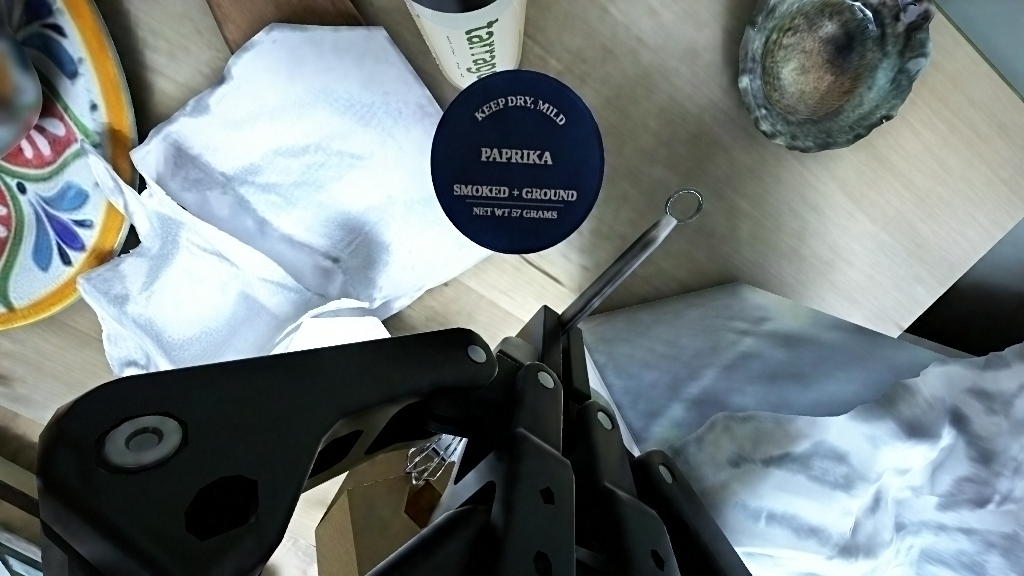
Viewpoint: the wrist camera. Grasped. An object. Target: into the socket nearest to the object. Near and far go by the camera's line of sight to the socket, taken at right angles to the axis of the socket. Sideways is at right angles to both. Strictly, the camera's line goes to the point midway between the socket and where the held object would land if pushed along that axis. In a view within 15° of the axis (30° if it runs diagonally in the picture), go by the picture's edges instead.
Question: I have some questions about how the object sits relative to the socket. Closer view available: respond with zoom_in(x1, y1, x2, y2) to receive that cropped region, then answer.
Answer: zoom_in(300, 396, 480, 576)
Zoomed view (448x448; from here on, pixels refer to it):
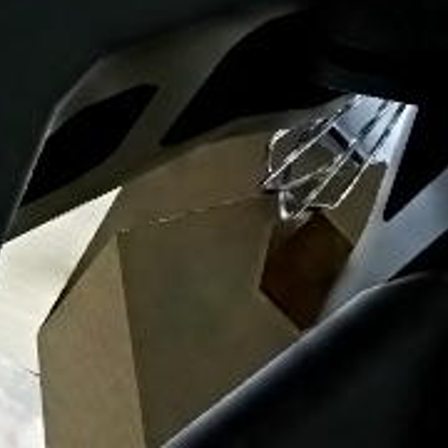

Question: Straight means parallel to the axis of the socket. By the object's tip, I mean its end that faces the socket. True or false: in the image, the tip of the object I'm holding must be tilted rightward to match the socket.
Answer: True

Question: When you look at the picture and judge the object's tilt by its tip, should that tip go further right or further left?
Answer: The tip should go further right.

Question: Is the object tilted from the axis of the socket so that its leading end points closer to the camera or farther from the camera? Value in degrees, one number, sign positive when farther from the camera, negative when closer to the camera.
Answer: +1

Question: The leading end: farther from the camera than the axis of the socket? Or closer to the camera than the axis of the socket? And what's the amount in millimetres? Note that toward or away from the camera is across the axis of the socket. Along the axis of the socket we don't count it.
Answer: 1.4 mm farther

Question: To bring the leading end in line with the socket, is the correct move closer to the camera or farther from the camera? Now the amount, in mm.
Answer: 1.4 mm closer

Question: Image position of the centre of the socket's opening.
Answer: (311, 267)

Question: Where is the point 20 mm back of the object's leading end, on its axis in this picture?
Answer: (327, 148)

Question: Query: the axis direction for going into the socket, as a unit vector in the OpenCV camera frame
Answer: [-0.57, 0.71, 0.42]

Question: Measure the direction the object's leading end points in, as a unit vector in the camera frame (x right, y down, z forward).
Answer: [-0.58, 0.69, 0.44]

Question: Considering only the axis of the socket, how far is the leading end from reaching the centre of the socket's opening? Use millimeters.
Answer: 4.7 mm

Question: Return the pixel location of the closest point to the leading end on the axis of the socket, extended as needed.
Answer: (321, 257)

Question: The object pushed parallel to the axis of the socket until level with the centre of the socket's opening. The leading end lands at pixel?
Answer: (270, 204)

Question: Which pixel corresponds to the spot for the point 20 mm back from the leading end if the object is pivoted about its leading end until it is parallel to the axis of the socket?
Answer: (326, 145)

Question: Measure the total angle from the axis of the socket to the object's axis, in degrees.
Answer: 2
